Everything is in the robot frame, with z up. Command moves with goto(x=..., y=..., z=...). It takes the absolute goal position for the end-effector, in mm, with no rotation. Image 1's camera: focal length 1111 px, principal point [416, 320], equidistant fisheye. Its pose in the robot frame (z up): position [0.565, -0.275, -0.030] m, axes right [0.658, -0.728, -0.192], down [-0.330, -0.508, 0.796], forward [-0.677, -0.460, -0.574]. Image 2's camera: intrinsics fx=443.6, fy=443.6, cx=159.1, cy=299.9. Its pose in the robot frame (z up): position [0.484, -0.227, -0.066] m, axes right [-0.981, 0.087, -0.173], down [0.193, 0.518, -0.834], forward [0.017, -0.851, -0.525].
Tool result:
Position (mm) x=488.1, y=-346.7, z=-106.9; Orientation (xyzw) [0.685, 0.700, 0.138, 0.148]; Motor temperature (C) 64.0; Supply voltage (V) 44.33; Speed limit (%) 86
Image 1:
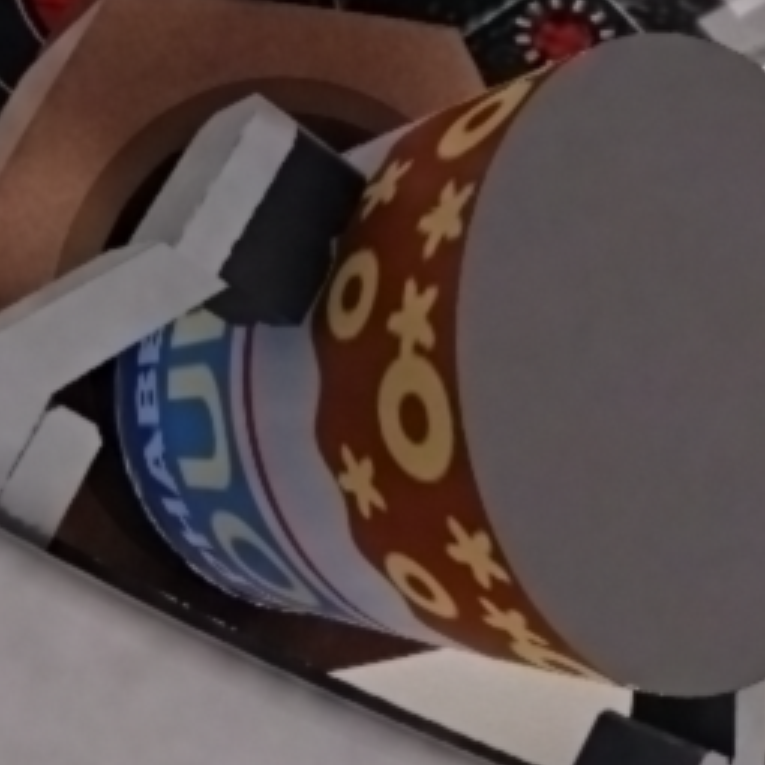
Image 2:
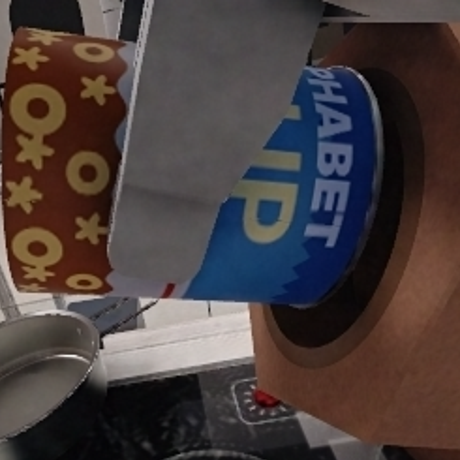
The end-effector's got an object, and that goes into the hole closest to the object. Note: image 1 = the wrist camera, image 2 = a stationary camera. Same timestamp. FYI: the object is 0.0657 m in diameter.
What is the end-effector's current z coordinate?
-106.9
